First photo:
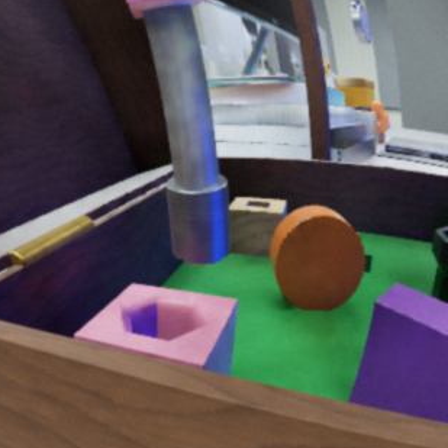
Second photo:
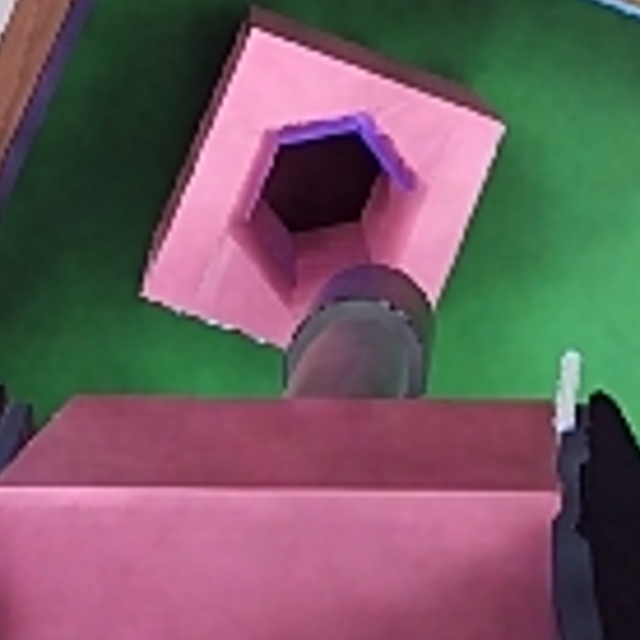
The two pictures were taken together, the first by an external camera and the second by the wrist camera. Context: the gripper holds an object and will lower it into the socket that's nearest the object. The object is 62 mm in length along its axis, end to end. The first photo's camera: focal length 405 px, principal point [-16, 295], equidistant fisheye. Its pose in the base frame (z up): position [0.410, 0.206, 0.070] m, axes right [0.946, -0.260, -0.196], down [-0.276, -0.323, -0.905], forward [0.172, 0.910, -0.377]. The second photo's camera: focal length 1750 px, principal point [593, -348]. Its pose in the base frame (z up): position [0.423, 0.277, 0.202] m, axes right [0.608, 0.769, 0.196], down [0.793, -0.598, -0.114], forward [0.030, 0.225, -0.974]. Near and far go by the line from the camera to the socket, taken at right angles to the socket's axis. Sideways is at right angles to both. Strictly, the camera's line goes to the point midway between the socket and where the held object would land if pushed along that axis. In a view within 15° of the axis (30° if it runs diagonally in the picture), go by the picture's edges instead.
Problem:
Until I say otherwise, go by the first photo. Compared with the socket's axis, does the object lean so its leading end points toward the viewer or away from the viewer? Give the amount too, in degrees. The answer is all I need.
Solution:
Away, 9 deg
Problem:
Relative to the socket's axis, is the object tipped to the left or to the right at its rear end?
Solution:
Left
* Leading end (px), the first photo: [201, 250]
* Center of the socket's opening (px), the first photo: [162, 316]
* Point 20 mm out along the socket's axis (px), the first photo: [158, 216]
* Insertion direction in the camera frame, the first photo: [0.20, 0.91, 0.38]
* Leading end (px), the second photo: [370, 331]
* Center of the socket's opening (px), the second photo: [328, 209]
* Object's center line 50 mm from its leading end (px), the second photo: [298, 526]
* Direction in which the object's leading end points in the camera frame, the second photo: [-0.04, 0.16, 0.99]
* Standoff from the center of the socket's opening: 12.1 mm
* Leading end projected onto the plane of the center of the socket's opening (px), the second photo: [360, 296]
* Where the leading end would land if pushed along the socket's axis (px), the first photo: [200, 308]
